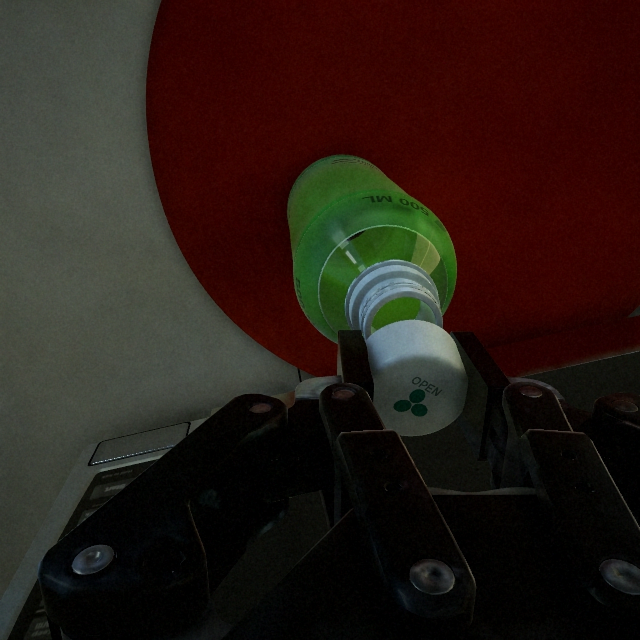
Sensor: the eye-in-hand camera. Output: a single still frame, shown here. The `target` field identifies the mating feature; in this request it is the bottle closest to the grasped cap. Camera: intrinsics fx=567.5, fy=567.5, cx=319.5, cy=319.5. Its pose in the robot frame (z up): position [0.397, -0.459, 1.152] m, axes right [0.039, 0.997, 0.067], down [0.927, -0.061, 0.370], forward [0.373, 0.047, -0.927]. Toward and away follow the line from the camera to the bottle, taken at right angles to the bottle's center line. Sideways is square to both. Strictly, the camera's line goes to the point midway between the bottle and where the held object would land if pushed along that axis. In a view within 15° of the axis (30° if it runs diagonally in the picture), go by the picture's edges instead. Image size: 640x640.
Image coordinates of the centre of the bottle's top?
(403, 328)
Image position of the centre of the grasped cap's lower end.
(406, 360)
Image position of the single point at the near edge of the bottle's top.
(387, 295)
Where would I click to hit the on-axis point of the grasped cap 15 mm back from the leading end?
(414, 392)
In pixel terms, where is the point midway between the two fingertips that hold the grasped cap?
(403, 360)
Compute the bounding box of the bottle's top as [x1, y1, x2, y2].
[365, 291, 443, 364]
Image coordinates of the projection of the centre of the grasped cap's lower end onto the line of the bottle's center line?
(411, 342)
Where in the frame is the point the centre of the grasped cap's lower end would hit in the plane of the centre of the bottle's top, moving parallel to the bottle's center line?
(399, 345)
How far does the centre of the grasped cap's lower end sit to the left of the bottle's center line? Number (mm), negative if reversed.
3
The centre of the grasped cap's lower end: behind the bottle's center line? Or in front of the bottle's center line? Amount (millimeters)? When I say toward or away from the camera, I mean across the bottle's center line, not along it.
behind, 5 mm
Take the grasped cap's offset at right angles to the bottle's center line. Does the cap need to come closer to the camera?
Yes.
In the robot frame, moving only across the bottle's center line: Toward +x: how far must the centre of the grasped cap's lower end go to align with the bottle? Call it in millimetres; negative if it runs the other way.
-6
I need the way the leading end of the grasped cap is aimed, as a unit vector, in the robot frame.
[-0.18, 0.06, -0.98]
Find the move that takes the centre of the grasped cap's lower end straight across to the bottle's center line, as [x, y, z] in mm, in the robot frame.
[-5.6, 1.2, 0.0]
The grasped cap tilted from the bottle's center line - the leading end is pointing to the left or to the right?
right
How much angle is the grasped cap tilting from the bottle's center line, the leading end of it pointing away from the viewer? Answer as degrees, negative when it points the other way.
-7.9
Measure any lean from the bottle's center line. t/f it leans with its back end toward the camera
false
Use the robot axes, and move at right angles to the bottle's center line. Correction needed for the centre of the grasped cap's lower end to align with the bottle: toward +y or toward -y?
+y
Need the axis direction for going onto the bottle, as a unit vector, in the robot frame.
[0.00, 0.00, -1.00]
